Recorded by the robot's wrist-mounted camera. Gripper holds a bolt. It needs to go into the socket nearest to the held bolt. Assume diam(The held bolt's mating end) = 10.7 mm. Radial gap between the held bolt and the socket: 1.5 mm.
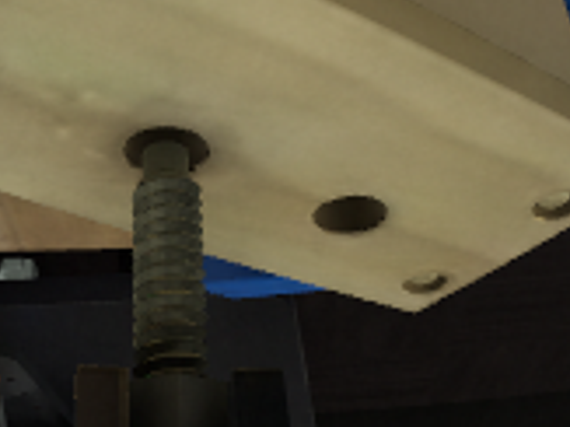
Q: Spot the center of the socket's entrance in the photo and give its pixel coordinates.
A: [165, 152]
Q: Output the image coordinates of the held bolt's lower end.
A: [165, 151]
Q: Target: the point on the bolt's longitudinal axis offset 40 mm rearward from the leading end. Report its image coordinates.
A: [171, 386]
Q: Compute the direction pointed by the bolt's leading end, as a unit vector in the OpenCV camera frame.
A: [-0.01, -0.79, 0.61]
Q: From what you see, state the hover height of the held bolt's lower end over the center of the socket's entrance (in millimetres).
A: 1.1 mm
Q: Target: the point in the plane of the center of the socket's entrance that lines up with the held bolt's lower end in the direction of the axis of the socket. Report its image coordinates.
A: [165, 145]
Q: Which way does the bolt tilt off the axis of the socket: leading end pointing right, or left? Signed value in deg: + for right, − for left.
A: -1
